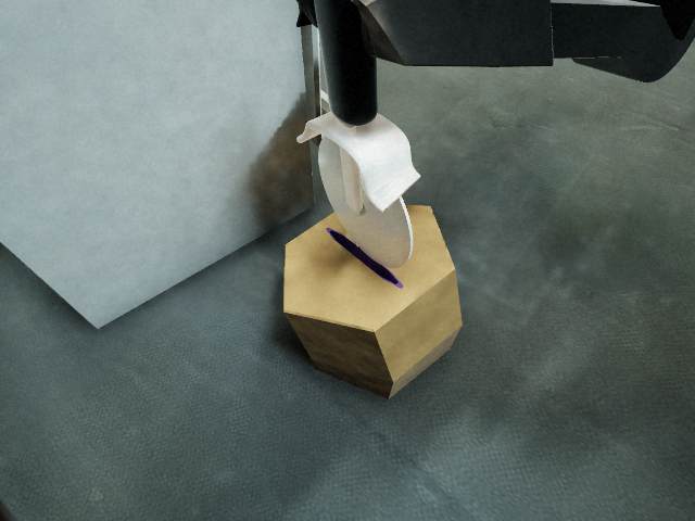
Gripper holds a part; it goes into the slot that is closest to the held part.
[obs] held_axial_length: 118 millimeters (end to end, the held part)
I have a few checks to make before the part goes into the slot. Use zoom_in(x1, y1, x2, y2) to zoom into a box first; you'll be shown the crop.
zoom_in(120, 0, 520, 400)
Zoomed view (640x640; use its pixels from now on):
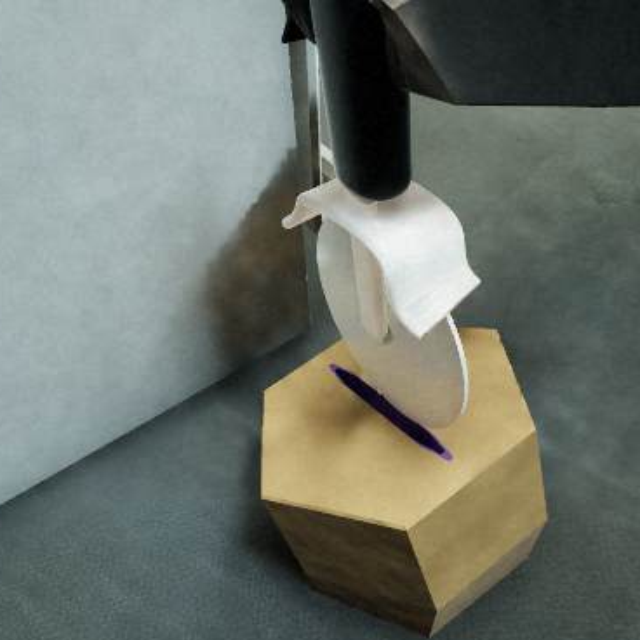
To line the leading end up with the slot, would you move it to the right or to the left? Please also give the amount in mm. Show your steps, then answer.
Leading end at (392, 403), slot at (384, 407)
Gap along the axis ≈ 1.7 mm
Pushed straight in, it lands at (394, 408)
Its miss has a component of 8.9 px to the right
Scale that way ≈ 4.94 px/mm
Offset = 8.9 / 4.94 = 1.8 mm
Final answer: left, 1.8 mm
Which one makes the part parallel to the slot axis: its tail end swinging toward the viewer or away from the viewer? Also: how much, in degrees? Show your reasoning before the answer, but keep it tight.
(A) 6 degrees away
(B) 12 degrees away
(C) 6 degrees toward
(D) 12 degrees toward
If it were straight, the part would be seen about 47° from end-on
It's seen about 41° from end-on
Its tail end leans 47 - 41 = 6° toward the viewer, so its leading end points away from the viewer
Final answer: A
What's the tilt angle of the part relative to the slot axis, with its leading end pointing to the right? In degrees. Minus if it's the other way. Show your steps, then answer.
Leading end at (392, 403)
50 mm back along its center line: (372, 175)
If it were straight, that would be at (316, 171)
The difference has a component of 50.8 px to the right
At about 6.82 px/mm, that's 50.8 / 6.82 = 7.4 mm
Its tail end leans asin(7.4 / 50) = 9° that way, so its leading end points to the left
Final answer: -9
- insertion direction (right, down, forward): [0.26, 0.68, 0.68]
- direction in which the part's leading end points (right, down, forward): [0.09, 0.64, 0.76]
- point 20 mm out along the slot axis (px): (359, 331)
